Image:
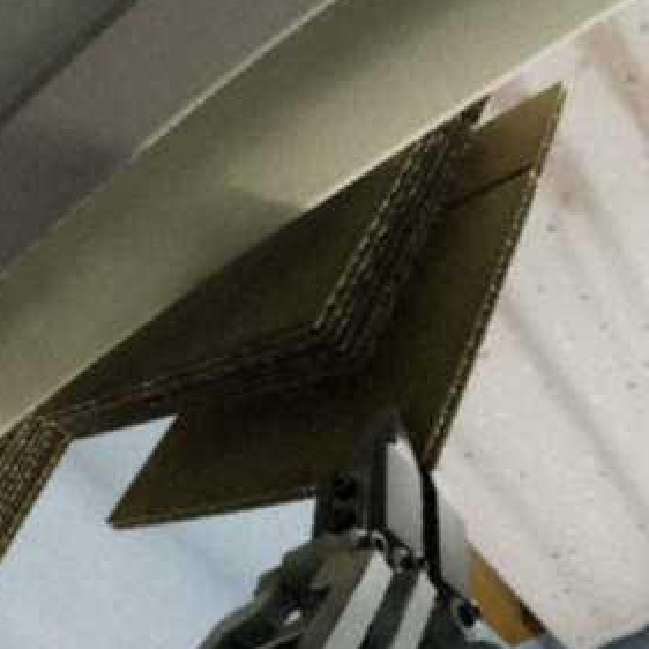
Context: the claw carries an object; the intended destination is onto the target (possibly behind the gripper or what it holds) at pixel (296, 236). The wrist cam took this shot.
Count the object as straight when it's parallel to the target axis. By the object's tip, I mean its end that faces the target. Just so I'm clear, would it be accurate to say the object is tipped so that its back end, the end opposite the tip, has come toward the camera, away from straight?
Yes
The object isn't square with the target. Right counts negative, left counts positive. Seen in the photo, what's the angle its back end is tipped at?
-2°
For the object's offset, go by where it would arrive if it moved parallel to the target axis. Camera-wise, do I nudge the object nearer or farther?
farther
